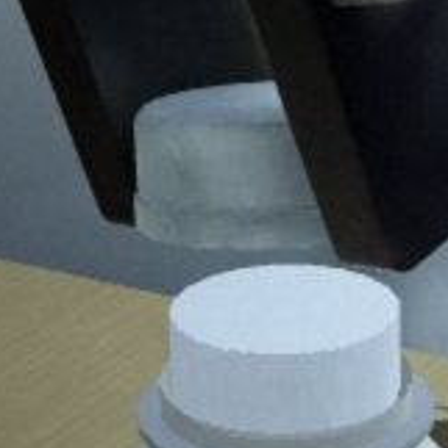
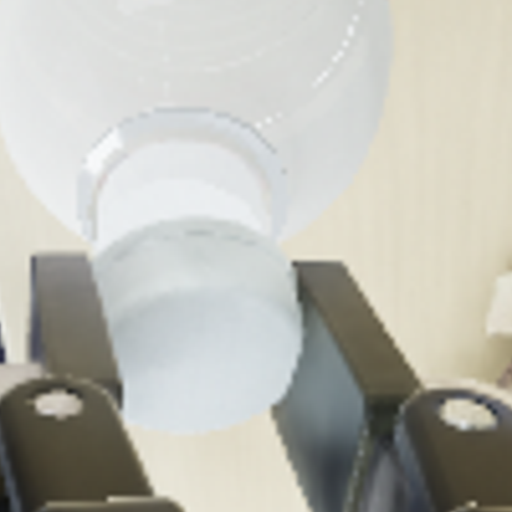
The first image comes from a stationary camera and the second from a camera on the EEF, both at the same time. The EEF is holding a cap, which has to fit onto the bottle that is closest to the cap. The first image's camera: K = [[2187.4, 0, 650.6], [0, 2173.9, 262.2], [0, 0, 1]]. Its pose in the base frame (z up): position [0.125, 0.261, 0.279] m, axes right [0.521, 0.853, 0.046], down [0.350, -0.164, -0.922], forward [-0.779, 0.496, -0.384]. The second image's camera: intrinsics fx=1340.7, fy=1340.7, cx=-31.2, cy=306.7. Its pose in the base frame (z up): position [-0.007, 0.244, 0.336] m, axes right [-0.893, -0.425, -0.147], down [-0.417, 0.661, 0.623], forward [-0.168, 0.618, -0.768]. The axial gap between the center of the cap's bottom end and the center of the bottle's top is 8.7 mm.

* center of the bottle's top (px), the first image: [285, 306]
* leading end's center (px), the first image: [285, 217]
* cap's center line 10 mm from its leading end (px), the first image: [278, 115]
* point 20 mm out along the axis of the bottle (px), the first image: [282, 113]
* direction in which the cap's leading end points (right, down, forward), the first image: [0.02, 0.97, 0.24]
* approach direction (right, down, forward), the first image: [-0.05, 0.92, 0.38]
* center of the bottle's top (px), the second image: [178, 249]
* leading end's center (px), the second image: [184, 299]
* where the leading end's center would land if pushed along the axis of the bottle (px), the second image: [186, 258]
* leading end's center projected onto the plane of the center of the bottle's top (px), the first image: [286, 298]
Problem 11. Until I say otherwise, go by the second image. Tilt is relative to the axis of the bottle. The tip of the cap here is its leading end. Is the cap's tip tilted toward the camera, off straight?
Yes.
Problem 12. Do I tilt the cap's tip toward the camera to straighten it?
No.
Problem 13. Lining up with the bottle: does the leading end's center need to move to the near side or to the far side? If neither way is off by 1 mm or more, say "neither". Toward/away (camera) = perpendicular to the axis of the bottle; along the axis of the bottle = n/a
near side
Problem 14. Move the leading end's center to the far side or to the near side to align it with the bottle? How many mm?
1 mm to the near side
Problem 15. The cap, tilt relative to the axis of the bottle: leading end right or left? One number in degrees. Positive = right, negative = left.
-7.5
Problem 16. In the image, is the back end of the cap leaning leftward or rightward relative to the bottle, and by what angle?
Rightward, 7.5°
